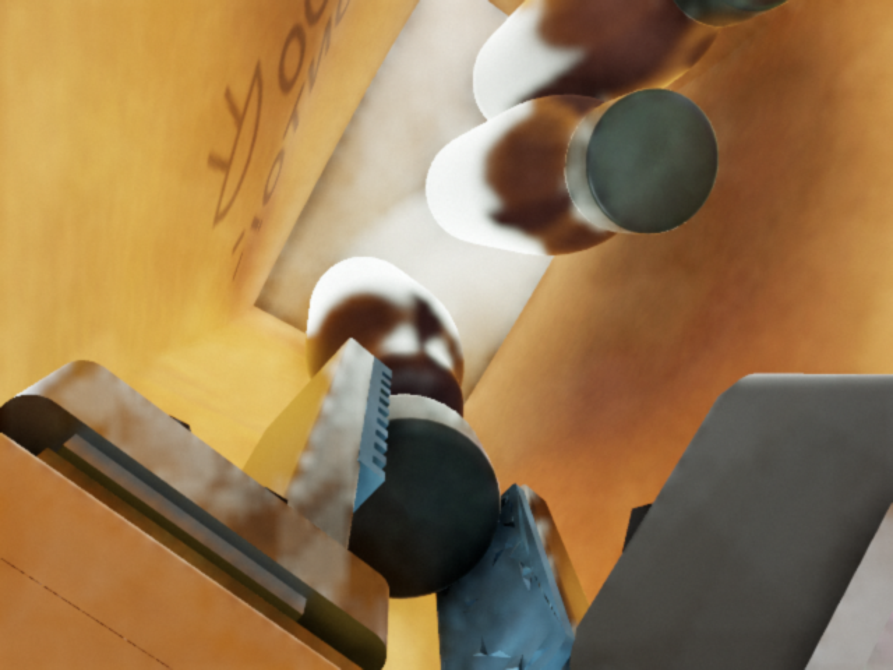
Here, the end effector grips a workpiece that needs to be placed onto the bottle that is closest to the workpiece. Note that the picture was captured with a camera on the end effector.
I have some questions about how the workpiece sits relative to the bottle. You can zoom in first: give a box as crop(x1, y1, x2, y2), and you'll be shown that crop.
crop(280, 330, 570, 620)
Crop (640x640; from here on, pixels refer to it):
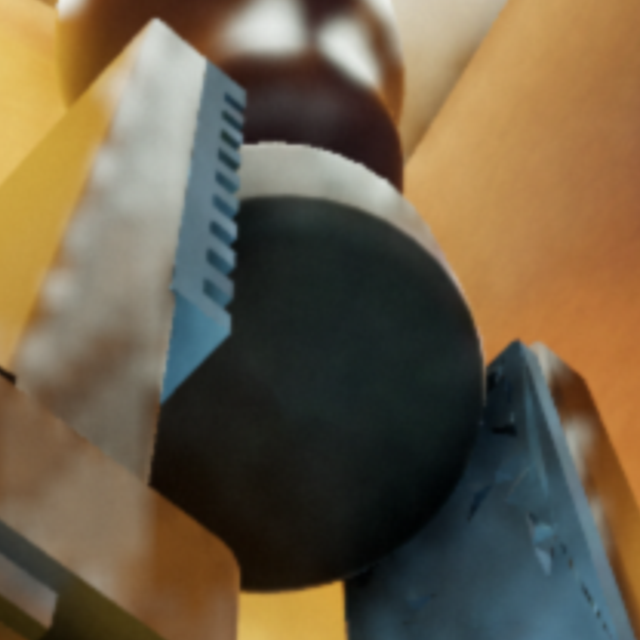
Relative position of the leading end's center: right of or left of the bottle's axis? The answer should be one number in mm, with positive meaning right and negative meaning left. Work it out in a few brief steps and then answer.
Leading end at (265, 323), bottle at (288, 192)
Gap along the axis ≈ 27.0 mm
Pushed straight on, it lands at (234, 221)
Its miss has a component of 61.0 px left
Scale that way ≈ 9.98 px/mm
Offset = 61.0 / 9.98 = 6.1 mm
Answer: -6.1
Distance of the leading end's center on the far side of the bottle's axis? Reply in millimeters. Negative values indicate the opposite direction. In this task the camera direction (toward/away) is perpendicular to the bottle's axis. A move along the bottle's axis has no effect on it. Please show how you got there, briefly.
Leading end at (265, 323), bottle at (288, 192)
Gap along the axis ≈ 27.0 mm
Pushed straight on, it lands at (234, 221)
Its miss has a component of 6.7 px away from the camera
Scale that way ≈ 9.42 px/mm
Offset = 6.7 / 9.42 = 0.7 mm
Answer: 0.7
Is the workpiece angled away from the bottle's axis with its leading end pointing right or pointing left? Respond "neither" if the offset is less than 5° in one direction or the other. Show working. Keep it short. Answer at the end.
Leading end at (265, 323)
10 mm back along its center line: (273, 376)
If it were straight, that would be at (281, 373)
The difference has a component of 7.9 px left
At about 13.23 px/mm, that's 7.9 / 13.23 = 0.6 mm
Its rear end leans asin(0.6 / 10) = 3° that way, so its leading end points right
Answer: neither
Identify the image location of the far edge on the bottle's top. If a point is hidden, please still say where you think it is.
(323, 285)
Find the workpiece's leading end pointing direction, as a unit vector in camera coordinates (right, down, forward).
[-0.13, -0.20, 0.97]
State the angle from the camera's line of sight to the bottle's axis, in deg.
19°
